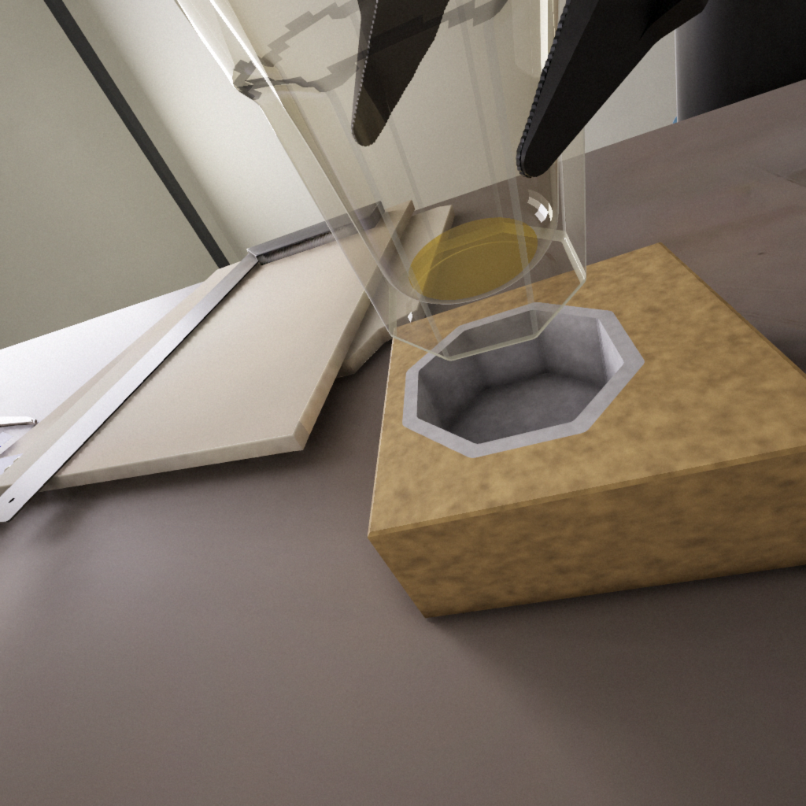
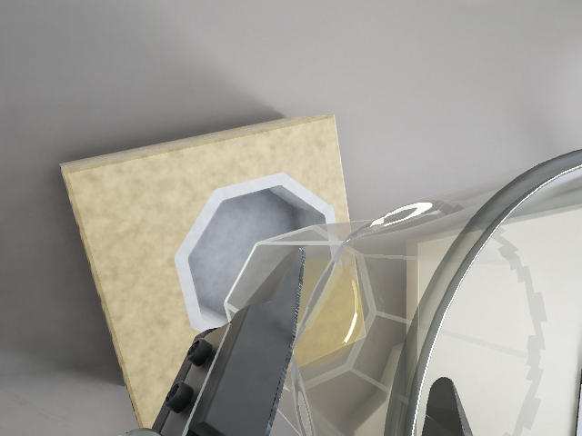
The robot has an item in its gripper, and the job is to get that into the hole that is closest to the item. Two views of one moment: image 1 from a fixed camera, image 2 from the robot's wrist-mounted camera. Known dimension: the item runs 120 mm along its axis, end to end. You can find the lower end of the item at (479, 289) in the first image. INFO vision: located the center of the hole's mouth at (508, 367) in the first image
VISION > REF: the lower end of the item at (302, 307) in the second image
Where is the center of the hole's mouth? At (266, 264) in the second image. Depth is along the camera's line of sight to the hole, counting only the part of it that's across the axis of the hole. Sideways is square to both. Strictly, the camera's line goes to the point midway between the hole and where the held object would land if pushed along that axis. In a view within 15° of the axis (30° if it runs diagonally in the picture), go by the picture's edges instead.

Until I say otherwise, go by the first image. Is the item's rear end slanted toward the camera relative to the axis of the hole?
yes
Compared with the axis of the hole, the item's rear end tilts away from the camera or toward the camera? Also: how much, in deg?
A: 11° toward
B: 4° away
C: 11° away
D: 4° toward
A
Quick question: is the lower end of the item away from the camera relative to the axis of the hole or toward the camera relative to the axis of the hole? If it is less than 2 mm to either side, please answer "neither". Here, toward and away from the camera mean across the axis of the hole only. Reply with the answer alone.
away
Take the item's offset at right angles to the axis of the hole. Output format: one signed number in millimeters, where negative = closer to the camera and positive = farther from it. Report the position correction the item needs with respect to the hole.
-12.4
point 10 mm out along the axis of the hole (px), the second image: (276, 270)
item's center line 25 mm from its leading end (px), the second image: (334, 319)
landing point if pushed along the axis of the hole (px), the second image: (276, 289)
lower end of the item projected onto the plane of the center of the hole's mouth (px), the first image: (497, 349)
